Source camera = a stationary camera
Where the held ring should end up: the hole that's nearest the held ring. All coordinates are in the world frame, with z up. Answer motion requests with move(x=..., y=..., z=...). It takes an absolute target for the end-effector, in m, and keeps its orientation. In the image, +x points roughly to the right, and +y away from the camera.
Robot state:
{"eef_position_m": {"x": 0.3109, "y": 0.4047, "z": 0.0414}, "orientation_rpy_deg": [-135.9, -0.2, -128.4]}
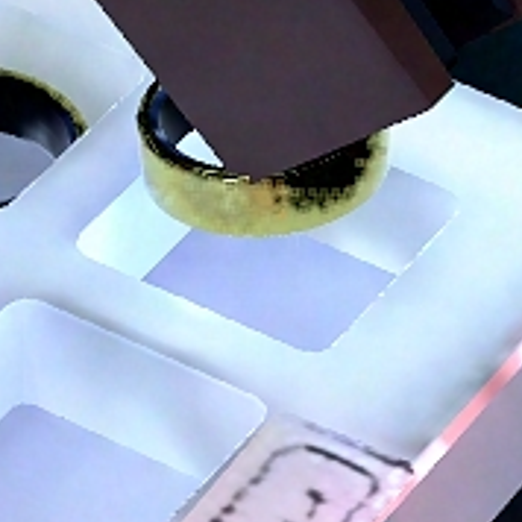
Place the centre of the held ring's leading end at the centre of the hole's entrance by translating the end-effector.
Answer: move(x=0.3117, y=0.4051, z=0.0343)
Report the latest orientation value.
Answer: [-135.9, -0.2, -128.4]
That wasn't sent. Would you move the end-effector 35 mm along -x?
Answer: move(x=0.2759, y=0.4047, z=0.0414)
